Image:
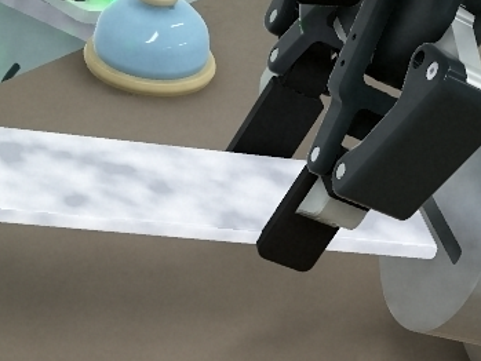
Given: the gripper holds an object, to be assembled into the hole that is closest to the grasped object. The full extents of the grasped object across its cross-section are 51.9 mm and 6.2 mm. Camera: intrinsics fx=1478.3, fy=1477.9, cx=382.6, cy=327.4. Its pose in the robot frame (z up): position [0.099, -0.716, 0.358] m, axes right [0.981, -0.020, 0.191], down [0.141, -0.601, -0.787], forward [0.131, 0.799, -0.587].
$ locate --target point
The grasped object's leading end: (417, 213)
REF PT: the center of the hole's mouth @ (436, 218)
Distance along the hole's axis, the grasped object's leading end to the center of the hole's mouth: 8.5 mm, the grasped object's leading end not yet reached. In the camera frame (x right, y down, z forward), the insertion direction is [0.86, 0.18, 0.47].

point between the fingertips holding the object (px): (258, 219)
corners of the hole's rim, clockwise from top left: (419, 172), (462, 251), (454, 266), (411, 187)
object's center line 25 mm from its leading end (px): (354, 207)
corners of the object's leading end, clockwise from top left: (400, 169), (439, 247), (434, 261), (395, 182)
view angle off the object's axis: 67°
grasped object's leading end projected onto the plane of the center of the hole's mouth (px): (436, 218)
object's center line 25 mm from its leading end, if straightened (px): (358, 198)
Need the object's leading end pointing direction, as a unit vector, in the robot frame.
[0.96, 0.25, -0.09]
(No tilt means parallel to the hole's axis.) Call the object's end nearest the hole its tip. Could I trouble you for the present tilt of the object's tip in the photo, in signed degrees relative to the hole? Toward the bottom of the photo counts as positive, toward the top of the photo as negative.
-8°
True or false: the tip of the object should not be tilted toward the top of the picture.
True
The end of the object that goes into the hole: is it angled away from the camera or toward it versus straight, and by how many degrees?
Toward the camera, 5°
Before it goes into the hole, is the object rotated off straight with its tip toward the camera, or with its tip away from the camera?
It's rotated with its tip toward the camera.
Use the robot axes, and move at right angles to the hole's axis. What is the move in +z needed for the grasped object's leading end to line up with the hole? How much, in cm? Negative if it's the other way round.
+0.01
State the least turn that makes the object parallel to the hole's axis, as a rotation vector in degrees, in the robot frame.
[-2, 9, 1]
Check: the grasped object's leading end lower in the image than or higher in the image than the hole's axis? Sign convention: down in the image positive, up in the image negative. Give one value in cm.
+0.02
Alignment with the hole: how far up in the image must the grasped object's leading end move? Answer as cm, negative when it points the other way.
+0.02
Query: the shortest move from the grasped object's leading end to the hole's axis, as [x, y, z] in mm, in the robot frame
[0.0, 0.1, 0.1]
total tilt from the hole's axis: 9°
